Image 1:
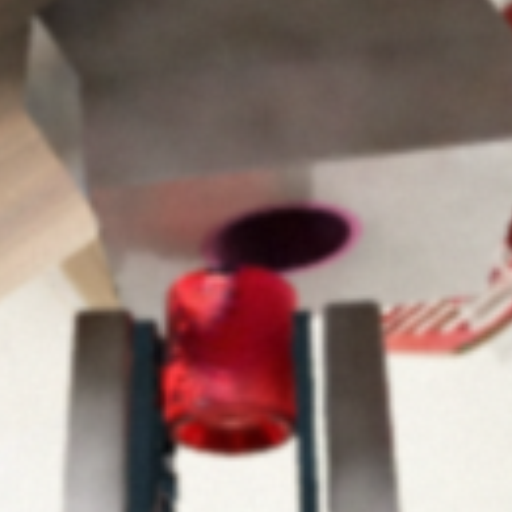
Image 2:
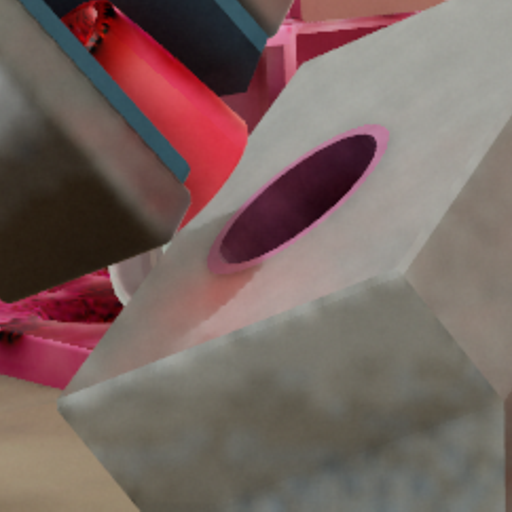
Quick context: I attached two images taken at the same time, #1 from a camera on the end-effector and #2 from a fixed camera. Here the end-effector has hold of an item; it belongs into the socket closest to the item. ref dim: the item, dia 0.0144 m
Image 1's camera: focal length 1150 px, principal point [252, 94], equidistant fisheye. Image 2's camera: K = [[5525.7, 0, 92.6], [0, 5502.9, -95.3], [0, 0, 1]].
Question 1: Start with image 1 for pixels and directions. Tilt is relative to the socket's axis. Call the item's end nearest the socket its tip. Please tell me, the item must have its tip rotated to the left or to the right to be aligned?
To the left.

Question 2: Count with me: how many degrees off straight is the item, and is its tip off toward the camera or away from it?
4.9 degrees, away from the camera.

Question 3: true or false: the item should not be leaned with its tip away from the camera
true

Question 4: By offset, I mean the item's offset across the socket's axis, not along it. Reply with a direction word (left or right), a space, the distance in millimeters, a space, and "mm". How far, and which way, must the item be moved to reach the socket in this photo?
right 6 mm

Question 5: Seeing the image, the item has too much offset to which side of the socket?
The left

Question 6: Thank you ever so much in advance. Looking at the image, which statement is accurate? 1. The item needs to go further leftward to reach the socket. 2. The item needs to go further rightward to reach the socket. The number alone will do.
2

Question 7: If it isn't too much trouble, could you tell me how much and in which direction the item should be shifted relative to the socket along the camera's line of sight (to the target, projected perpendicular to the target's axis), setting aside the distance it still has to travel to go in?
3 mm away from the camera

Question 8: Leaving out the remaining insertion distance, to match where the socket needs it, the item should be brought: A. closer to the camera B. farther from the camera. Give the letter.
B
